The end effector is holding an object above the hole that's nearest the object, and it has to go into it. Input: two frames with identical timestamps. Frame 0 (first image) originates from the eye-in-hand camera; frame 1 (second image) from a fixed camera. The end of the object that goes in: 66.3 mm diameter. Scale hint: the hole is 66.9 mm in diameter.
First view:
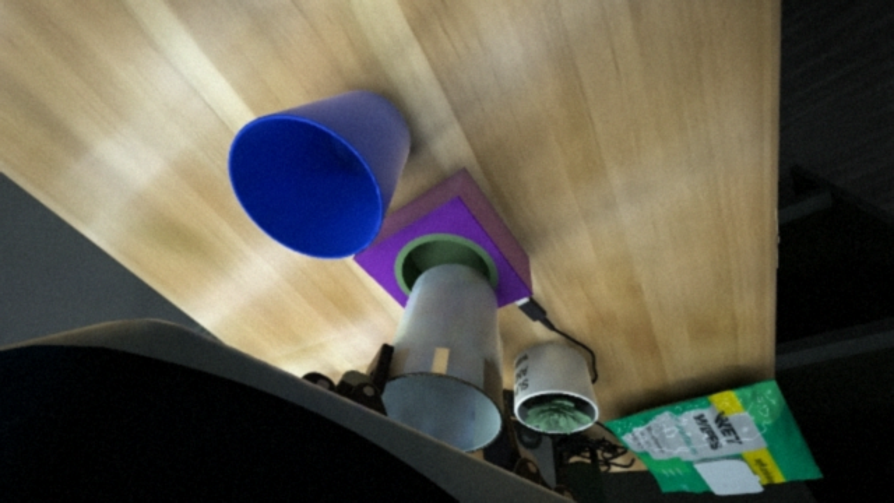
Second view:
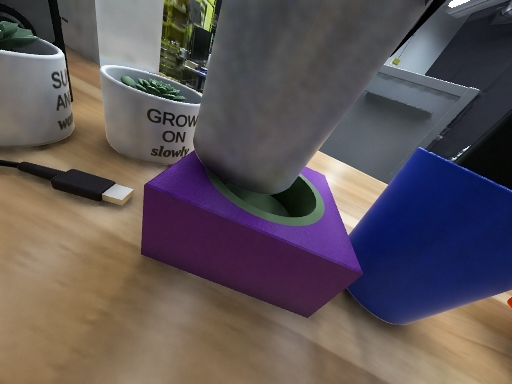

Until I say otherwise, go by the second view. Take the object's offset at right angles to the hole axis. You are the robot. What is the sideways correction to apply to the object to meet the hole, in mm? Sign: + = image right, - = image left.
+17.8 mm

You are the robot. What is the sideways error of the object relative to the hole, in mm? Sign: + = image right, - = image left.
-17.8 mm

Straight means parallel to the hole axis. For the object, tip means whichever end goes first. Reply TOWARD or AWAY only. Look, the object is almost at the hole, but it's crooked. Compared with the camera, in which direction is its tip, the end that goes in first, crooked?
AWAY

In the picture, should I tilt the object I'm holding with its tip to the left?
No

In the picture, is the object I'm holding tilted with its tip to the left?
Yes

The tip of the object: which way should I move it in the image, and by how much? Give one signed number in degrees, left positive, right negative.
-3.9°

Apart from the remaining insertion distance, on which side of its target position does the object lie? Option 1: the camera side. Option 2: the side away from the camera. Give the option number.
2
